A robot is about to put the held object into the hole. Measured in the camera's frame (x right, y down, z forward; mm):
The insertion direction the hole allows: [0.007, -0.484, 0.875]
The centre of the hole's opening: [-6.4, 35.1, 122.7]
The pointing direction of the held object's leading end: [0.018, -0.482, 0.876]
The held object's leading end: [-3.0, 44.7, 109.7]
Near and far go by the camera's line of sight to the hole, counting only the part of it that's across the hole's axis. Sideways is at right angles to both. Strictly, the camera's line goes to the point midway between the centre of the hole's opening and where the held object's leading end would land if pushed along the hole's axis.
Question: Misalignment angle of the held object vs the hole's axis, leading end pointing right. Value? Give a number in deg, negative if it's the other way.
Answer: 1
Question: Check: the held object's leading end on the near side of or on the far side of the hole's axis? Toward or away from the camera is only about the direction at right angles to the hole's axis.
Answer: Far side
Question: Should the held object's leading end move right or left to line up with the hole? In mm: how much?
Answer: 3.7 mm left
